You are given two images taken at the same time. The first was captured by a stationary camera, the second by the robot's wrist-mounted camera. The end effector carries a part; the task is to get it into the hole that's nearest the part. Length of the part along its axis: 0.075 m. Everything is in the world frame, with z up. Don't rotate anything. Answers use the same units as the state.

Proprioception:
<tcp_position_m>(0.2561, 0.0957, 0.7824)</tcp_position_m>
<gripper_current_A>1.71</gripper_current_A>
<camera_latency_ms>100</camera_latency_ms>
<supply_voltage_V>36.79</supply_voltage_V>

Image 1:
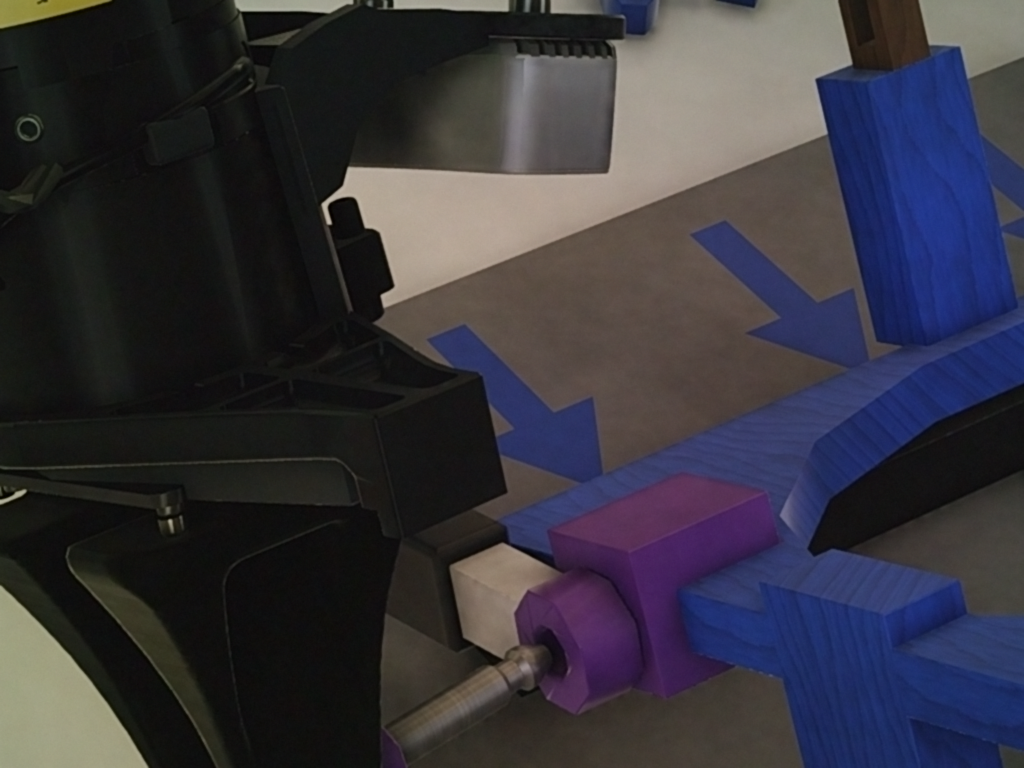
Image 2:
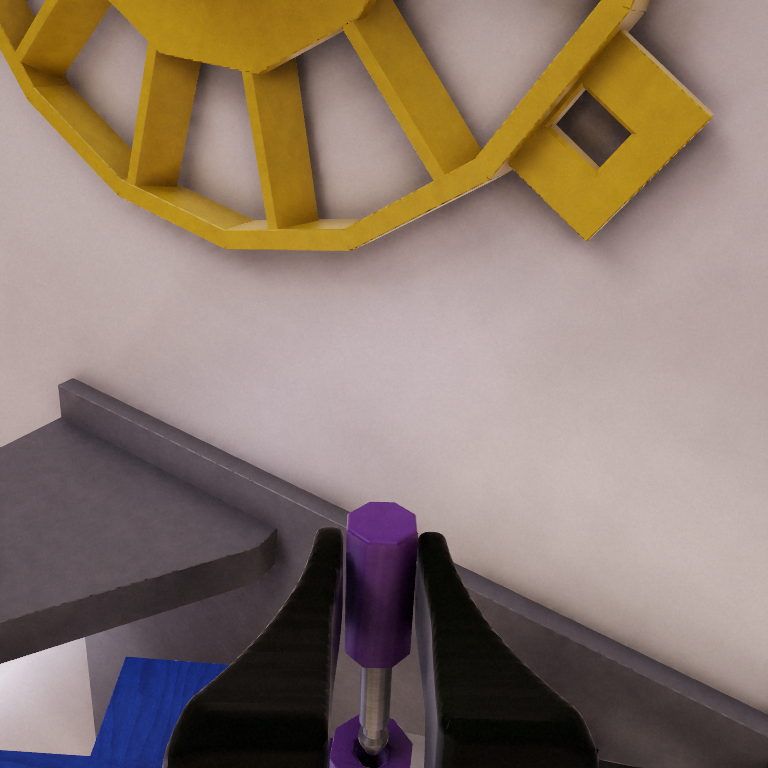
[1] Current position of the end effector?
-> (0.2561, 0.0957, 0.7824)

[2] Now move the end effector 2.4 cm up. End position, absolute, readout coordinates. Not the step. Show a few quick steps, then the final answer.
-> Now at (0.2561, 0.0957, 0.7824)
Move by (0.0000, 0.0000, 0.0240)
x: 0.2561 + 0.0000 = 0.2561
y: 0.0957 + 0.0000 = 0.0957
z: 0.7824 + 0.0240 = 0.8064
Answer: (0.2561, 0.0957, 0.8064)
